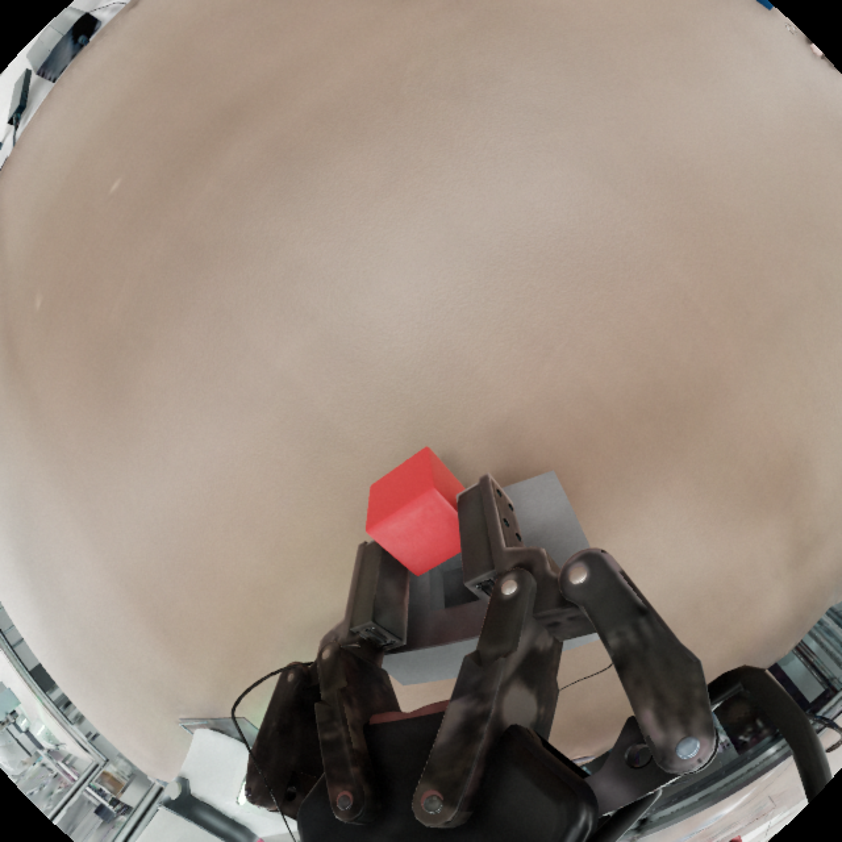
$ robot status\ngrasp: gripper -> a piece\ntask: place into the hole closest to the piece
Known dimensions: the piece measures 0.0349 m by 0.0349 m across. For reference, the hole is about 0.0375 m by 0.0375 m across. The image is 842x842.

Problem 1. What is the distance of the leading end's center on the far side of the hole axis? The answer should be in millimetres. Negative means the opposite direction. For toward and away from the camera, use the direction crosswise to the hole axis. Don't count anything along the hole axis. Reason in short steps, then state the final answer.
Leading end at (445, 534), hole at (468, 567)
Gap along the axis ≈ 9.9 mm
Pushed straight in, it lands at (452, 547)
Its miss has a component of 25.8 px further from the camera
Scale that way ≈ 1.57 px/mm
Offset = 25.8 / 1.57 = 16.4 mm
Final answer: 16.4
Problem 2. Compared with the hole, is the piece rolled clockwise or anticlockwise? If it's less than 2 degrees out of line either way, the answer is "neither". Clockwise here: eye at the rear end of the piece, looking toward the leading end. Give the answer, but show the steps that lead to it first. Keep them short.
Across its leading end, its midline runs from (415, 552) to (476, 514)
Matched to the hole, that would run from (415, 549) to (477, 516)
So it's rolled about 5° anticlockwise
Final answer: Anticlockwise
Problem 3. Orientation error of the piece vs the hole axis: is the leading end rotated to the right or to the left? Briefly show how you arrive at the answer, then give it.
Leading end at (445, 534)
30 mm back along its center line: (404, 493)
If it were straight, that would be at (421, 487)
The difference has a component of 18.2 px to the left
At about 2.37 px/mm, that's 18.2 / 2.37 = 7.7 mm
Its rear end leans asin(7.7 / 30) = 15° that way, so its leading end points to the right
Final answer: Right
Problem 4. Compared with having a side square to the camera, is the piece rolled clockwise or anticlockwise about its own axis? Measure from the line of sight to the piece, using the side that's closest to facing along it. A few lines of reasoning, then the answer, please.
Across its leading end, its midline runs from (415, 552) to (476, 514)
Square to the camera, that would run from (418, 560) to (471, 507)
So it's rolled about 22° clockwise
Final answer: Clockwise
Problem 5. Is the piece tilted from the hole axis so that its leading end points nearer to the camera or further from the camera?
Nearer
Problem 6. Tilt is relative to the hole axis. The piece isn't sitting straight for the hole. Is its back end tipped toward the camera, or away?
Away
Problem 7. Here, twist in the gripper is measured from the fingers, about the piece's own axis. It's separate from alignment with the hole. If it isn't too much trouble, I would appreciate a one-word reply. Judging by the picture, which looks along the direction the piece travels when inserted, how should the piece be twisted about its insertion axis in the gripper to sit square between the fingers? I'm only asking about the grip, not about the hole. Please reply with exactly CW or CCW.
CW
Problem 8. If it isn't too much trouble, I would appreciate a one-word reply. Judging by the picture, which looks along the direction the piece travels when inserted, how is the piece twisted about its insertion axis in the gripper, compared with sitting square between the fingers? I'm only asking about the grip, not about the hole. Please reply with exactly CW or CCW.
CCW
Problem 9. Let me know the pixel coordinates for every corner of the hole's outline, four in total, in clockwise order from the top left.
(428, 548), (502, 526), (517, 589), (430, 611)
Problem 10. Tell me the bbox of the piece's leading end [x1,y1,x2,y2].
[414, 493, 484, 578]
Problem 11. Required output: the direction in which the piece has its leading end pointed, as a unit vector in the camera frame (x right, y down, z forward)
[0.61, 0.72, 0.34]
